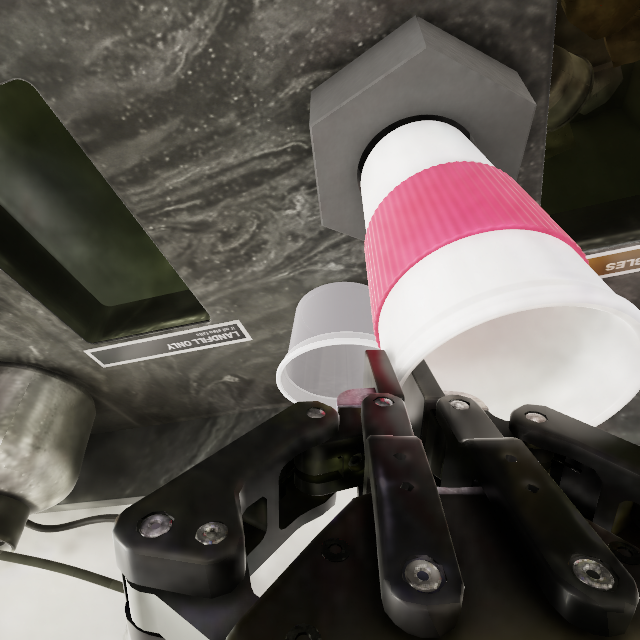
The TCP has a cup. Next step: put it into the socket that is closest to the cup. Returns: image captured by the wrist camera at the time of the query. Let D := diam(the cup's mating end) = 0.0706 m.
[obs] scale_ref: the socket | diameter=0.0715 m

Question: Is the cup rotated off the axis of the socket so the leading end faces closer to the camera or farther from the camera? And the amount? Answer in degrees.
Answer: 5 degrees farther
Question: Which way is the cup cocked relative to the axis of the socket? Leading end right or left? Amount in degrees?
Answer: 6 degrees left
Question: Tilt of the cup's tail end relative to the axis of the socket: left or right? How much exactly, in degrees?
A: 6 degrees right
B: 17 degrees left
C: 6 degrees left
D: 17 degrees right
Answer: A
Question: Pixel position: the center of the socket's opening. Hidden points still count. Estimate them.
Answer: (416, 172)
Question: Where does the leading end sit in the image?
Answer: (417, 177)
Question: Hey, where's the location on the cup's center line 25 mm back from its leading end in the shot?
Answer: (426, 198)
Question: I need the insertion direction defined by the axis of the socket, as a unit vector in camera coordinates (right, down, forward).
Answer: [0.01, -0.77, 0.63]
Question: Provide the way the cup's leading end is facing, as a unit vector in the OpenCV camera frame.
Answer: [-0.06, -0.69, 0.72]
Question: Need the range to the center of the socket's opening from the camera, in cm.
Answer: 29.6 cm
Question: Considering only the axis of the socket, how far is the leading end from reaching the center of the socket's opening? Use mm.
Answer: 4.6 mm
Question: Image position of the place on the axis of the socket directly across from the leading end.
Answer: (417, 177)
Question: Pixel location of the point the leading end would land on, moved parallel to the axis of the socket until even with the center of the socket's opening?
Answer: (416, 172)
